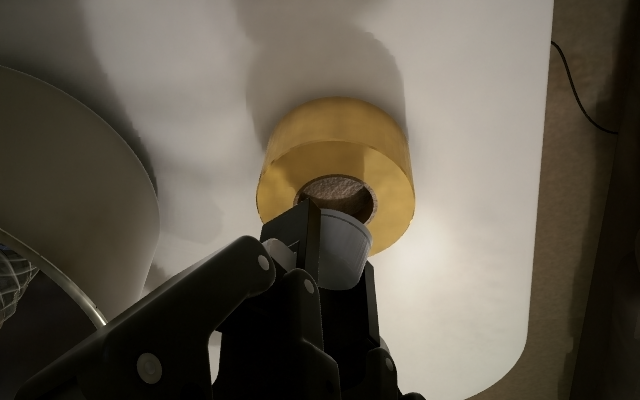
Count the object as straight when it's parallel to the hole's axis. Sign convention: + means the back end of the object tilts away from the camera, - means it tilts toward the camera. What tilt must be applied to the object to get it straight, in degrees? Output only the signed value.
-13

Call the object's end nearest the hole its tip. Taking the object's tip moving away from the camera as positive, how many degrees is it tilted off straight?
-13°

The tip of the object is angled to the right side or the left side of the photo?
It is angled to the right side.

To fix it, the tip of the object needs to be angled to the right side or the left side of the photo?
It needs to be angled to the left side.

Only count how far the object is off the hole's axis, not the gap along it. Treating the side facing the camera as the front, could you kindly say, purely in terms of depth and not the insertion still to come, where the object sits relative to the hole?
In front of it
